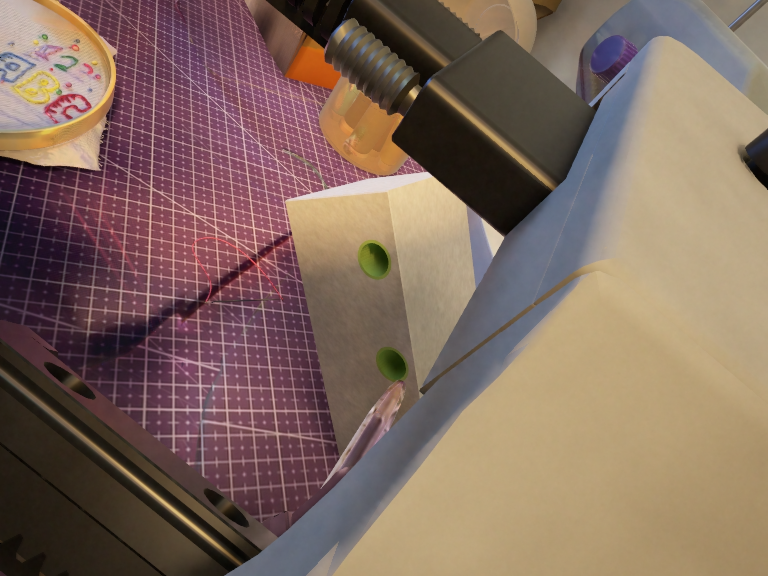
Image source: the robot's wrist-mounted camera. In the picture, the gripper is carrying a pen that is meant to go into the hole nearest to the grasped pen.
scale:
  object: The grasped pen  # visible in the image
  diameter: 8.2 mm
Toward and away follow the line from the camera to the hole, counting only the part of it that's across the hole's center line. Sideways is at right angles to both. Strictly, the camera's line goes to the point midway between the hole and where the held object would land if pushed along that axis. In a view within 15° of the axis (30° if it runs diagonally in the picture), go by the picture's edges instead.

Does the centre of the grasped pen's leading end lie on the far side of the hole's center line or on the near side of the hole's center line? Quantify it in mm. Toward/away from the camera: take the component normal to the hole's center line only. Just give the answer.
2.2 mm to the near side

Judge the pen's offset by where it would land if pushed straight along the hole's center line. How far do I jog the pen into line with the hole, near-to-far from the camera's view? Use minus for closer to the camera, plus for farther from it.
+2.2 mm
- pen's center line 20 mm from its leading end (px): (376, 425)

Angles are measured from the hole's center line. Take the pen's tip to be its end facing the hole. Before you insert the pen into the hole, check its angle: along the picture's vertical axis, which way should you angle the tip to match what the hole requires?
Down

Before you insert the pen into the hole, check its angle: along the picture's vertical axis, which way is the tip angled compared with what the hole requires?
Up
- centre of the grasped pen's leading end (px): (402, 381)
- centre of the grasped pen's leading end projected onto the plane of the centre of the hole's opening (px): (407, 377)

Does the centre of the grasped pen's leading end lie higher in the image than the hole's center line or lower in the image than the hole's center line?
lower

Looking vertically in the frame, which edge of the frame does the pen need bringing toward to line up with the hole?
The top edge
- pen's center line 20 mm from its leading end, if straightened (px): (367, 410)
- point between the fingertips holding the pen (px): (287, 567)
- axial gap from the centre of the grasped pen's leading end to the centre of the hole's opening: 3.2 mm
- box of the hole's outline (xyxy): [378, 349, 405, 379]
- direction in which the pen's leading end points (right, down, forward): [0.44, -0.56, 0.71]
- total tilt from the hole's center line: 16°
